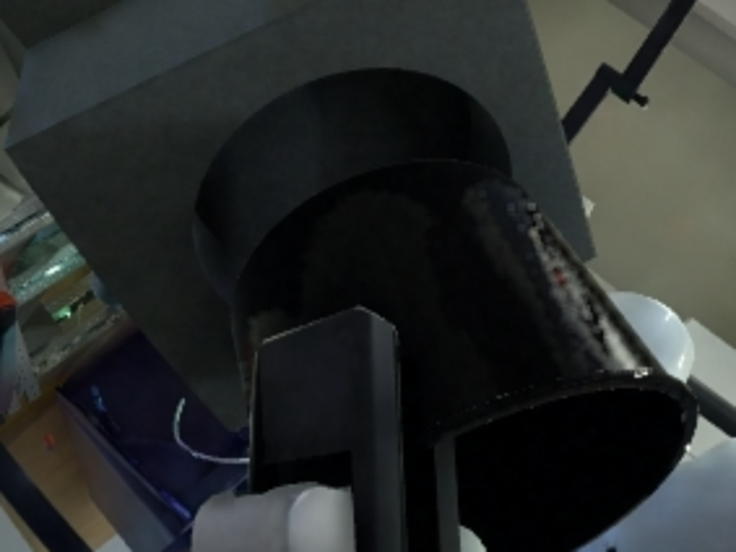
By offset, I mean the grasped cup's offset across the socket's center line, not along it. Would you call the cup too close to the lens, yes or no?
No
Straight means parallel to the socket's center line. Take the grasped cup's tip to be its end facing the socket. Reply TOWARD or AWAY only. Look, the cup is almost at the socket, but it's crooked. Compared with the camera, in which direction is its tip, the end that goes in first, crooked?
TOWARD
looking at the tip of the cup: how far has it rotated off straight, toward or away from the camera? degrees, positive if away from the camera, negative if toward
-5.5°
